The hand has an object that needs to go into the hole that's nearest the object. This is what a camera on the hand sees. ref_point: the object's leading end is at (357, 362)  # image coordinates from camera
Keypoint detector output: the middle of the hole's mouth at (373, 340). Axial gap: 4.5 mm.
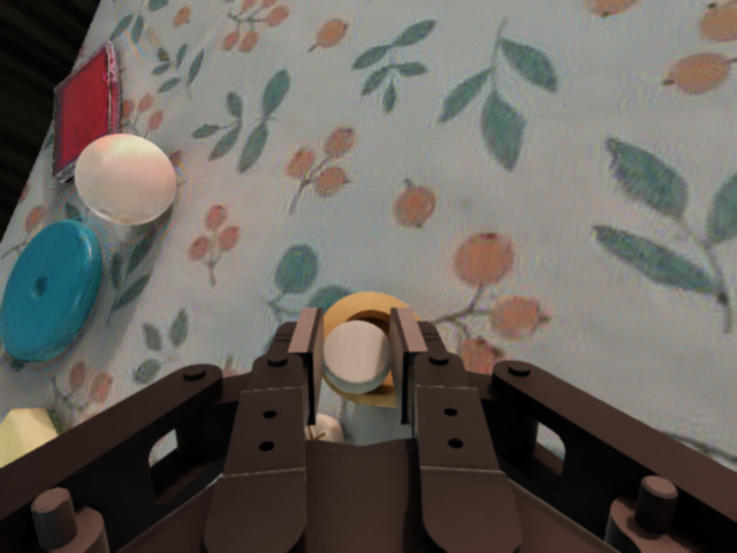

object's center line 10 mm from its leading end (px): (356, 350)
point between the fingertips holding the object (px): (357, 342)
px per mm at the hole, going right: 2.7
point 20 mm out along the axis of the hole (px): (383, 315)
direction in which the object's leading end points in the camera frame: [-0.02, 0.54, 0.84]
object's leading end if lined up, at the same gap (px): (375, 335)
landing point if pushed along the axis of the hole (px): (355, 366)
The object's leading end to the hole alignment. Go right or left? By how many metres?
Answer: 0.003 m right
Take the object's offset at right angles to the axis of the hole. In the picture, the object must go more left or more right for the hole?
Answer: More right
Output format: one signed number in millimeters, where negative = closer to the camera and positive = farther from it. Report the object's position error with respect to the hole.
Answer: -13
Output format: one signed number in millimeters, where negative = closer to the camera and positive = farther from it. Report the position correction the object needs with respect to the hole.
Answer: 13
